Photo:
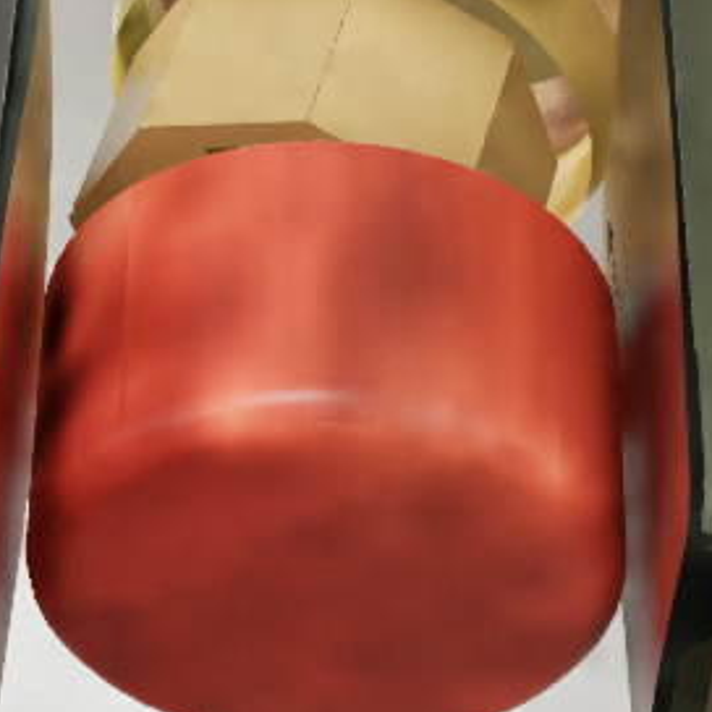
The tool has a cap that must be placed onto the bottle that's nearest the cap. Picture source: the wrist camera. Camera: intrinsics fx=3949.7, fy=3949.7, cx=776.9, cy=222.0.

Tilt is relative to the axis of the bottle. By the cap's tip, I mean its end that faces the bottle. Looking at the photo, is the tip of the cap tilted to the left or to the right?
To the left.
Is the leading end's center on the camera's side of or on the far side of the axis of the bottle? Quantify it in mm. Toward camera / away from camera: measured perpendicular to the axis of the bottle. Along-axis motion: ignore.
2.2 mm to the camera's side
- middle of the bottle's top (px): (291, 273)
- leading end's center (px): (332, 326)
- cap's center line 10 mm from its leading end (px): (325, 520)
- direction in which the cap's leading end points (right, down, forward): [-0.04, -0.77, 0.63]
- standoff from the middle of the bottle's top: 3.8 mm
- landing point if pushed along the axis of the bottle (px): (354, 261)
